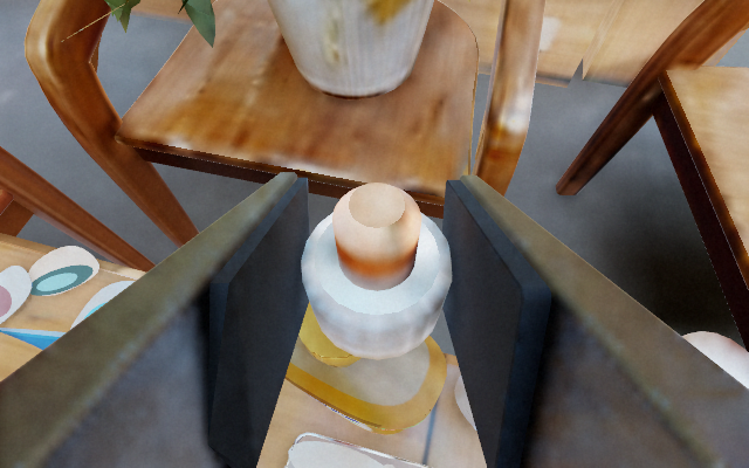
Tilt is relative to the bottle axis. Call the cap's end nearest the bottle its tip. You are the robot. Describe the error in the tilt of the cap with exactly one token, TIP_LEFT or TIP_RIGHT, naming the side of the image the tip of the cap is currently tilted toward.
TIP_LEFT
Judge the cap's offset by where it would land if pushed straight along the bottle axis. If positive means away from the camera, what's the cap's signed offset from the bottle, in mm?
-6 mm
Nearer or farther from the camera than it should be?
nearer
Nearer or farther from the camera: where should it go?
farther
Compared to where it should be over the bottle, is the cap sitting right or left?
right
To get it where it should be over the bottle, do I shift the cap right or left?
left
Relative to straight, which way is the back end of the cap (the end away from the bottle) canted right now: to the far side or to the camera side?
Far side
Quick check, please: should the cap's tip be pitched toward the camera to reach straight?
No
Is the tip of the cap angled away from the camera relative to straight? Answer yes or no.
no
